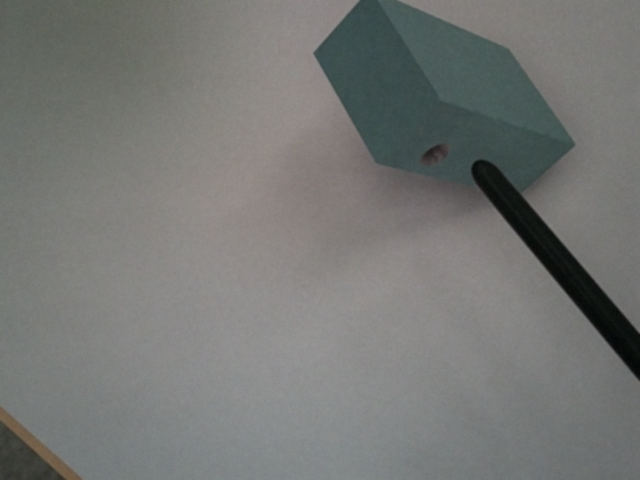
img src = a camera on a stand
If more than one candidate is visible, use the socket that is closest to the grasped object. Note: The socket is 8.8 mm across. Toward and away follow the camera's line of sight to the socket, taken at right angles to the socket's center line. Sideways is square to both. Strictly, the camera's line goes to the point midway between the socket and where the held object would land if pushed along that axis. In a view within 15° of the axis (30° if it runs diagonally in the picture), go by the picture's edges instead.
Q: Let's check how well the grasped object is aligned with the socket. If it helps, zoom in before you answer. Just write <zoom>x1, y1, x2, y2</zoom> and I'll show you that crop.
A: <zoom>370, 80, 540, 250</zoom>
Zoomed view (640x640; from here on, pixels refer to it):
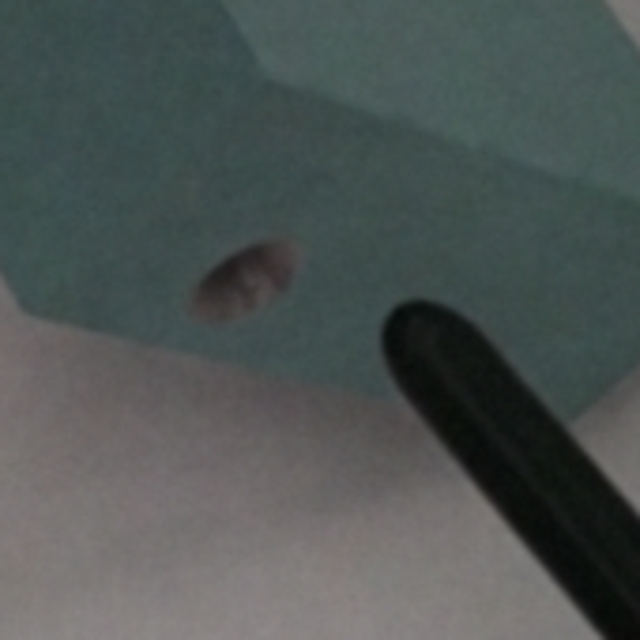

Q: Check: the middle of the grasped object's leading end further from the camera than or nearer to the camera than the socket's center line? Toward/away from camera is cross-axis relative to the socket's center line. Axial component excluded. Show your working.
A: Leading end at x=396, y=310, socket at x=245, y=282
Gap along the axis ≈ 11.3 mm
Pushed straight in, it lands at x=322, y=194
Its miss has a component of 33.4 px nearer to the camera
Scale that way ≈ 6.58 px/mm
Offset = 33.4 / 6.58 = 5.1 mm
=> Nearer

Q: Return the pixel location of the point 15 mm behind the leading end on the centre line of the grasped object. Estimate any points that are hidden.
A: x=517, y=454

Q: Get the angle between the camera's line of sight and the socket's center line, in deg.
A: 61

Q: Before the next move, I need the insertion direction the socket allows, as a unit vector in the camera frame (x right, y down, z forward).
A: [-0.40, -0.79, 0.47]

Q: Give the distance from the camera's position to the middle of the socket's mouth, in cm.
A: 28.8 cm

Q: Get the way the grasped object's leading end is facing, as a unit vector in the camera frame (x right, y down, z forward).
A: [-0.49, -0.71, 0.51]
